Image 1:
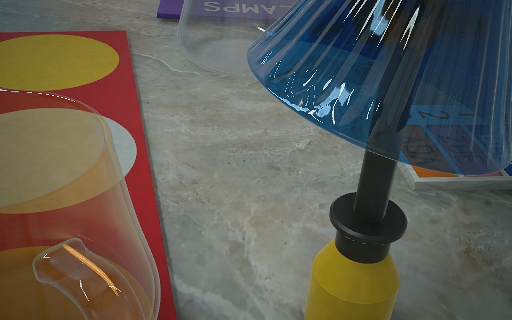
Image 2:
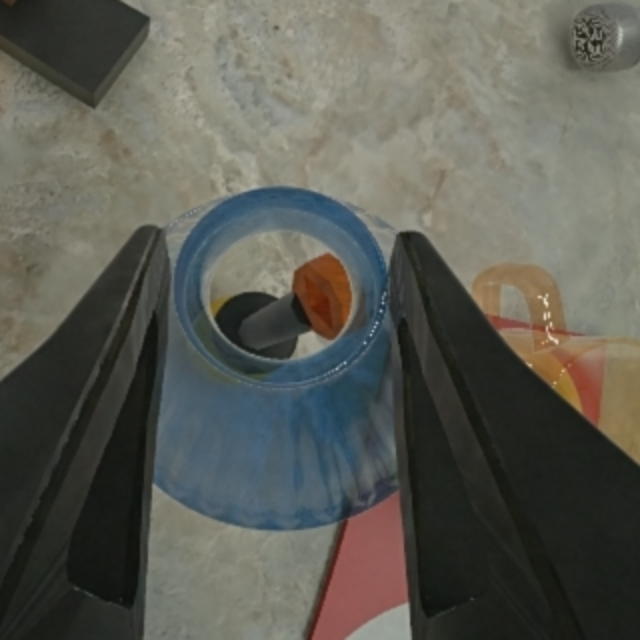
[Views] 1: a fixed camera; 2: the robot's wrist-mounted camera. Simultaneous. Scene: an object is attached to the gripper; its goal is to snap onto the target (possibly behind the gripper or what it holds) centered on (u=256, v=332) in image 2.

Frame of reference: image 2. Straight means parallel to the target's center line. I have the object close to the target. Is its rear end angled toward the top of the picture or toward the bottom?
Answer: Top
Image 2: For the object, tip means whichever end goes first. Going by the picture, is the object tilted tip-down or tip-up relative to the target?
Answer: tip-down
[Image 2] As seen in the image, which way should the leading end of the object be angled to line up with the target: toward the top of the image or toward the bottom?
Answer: top
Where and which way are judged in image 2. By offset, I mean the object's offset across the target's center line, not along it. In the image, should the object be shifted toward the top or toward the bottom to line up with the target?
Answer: Toward the top
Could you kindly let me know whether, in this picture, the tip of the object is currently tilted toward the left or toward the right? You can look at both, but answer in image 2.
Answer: The tip is tilted toward the right.
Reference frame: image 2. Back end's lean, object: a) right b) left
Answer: b
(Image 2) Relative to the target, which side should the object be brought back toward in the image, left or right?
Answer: Right
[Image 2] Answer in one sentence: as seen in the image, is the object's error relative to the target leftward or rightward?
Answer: Its error is leftward.
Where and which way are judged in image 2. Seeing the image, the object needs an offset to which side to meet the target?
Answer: The right
